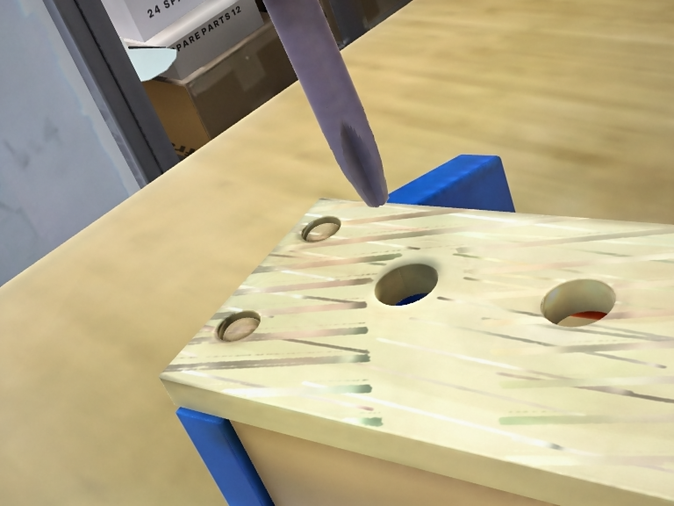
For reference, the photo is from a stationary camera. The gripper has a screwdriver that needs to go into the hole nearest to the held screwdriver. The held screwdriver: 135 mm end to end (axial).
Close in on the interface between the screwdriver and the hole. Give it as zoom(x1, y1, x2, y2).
zoom(200, 30, 500, 330)
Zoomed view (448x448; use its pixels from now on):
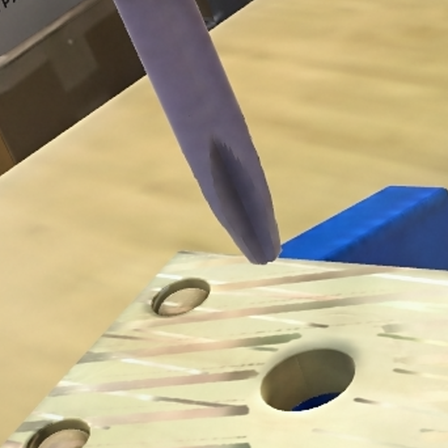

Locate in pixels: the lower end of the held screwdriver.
(267, 257)

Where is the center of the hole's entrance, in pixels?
(307, 378)

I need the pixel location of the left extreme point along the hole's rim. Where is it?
(261, 394)

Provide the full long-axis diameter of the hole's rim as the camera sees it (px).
97

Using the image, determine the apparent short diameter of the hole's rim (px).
57

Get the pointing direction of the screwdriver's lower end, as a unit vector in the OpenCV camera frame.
[0.36, 0.75, 0.55]

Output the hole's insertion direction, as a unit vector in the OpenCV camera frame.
[0.31, 0.78, 0.54]

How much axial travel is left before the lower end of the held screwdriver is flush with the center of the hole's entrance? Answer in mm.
23.8 mm

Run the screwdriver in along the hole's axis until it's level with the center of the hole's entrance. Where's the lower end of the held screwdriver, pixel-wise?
(313, 386)

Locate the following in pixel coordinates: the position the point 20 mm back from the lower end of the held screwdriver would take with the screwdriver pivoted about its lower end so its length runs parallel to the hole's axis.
(223, 135)

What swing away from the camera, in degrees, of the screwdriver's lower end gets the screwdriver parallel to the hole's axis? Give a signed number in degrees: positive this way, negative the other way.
-1

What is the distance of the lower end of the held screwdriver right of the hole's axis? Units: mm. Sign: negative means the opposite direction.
0.4

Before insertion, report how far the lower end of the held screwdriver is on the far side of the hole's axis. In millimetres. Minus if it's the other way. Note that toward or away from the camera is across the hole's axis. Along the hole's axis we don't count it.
-2.4

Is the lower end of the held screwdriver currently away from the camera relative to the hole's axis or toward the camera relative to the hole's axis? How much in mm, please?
2.4 mm toward

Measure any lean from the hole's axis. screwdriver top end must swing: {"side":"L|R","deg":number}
{"side":"R","deg":3}

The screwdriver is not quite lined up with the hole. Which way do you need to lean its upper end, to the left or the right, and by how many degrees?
To the right, 3°

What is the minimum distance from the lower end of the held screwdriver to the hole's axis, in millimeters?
2.4
